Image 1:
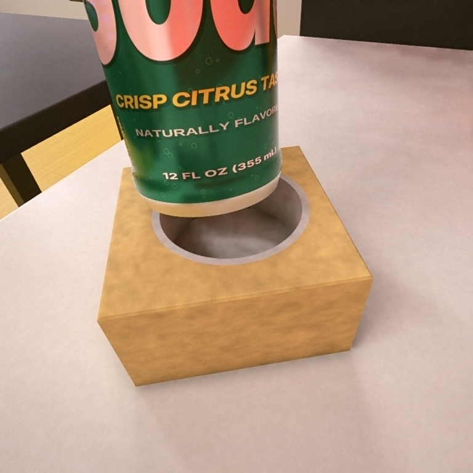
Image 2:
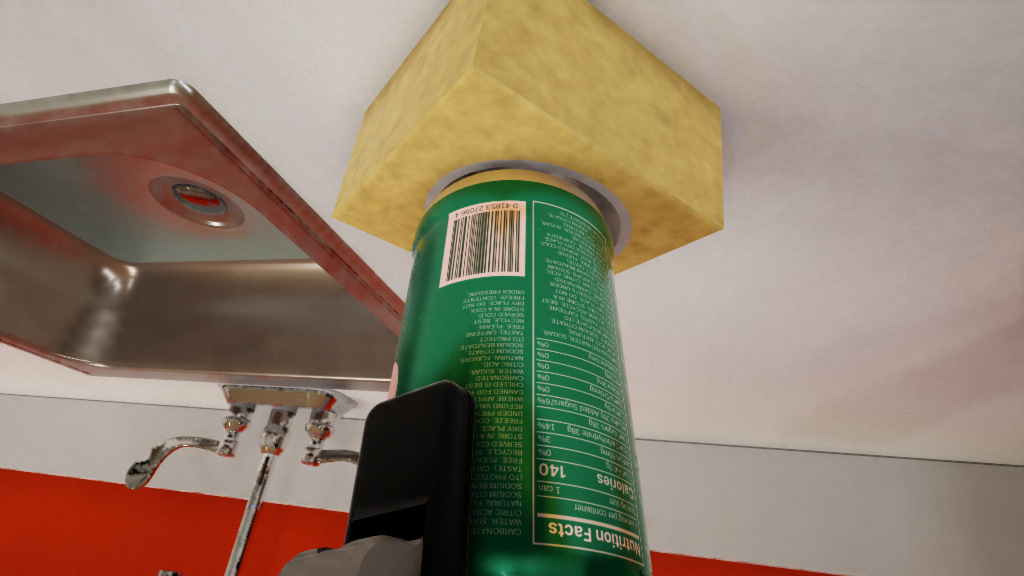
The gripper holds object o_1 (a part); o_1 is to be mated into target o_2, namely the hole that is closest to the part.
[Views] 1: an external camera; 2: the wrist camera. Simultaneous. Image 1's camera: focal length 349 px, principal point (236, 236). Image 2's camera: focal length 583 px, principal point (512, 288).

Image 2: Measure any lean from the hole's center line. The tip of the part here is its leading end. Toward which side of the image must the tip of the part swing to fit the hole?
Right

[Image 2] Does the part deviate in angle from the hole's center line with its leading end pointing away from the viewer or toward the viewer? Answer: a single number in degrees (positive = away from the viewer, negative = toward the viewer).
11

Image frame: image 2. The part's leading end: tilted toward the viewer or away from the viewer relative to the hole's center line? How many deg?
11° away

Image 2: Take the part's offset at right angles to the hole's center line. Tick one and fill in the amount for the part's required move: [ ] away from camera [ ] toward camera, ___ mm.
Away from camera, 6.7 mm

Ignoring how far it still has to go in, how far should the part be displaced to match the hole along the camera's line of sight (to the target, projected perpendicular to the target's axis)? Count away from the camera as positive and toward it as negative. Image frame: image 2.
+6.7 mm
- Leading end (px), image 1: (211, 185)
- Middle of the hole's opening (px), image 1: (230, 206)
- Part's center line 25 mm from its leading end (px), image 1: (200, 118)
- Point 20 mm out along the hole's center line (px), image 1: (226, 161)
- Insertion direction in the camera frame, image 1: [0.06, 0.72, 0.69]
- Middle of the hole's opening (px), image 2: (527, 226)
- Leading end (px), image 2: (513, 236)
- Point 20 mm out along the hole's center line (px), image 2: (518, 285)
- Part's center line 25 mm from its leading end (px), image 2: (511, 310)
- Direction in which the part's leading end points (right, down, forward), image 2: [0.03, -0.80, 0.60]
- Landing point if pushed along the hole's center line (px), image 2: (517, 212)
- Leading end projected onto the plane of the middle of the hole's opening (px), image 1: (213, 202)

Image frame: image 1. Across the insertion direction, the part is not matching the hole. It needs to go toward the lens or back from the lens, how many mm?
Toward the lens, 3.5 mm.
